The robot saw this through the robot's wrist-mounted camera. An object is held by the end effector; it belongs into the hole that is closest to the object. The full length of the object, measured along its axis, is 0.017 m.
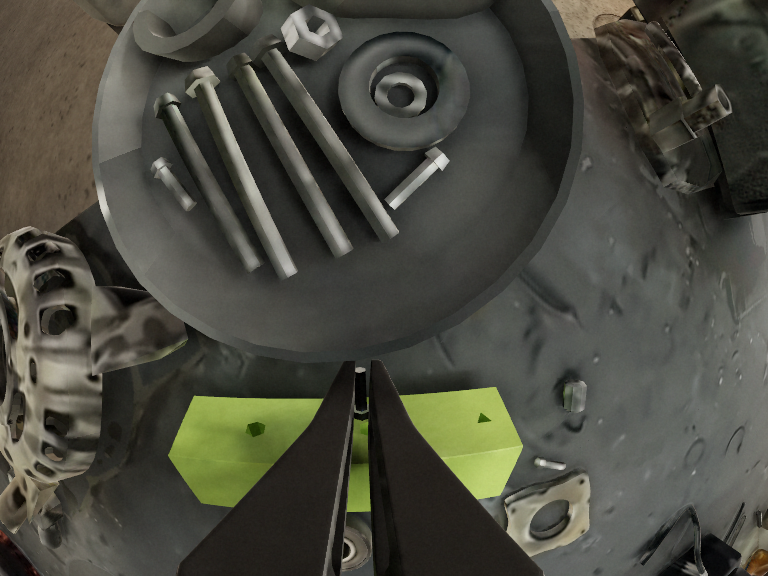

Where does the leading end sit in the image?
x=361, y=415
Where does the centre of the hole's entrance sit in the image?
x=370, y=428
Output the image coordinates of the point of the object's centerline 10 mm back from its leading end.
x=360, y=389
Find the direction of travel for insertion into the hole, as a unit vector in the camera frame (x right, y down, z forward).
[0.00, 0.89, 0.45]
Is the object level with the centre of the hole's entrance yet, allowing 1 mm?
No
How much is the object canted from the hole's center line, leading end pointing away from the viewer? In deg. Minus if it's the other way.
-13
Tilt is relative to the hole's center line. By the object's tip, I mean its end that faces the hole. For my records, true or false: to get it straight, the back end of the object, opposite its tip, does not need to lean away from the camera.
True
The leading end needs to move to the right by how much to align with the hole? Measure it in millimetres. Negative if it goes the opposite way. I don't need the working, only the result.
2
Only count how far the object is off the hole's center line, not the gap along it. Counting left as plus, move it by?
-2 mm
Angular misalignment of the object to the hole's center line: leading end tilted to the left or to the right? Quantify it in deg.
0 degrees
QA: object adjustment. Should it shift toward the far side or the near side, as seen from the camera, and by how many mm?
Far side, 2 mm
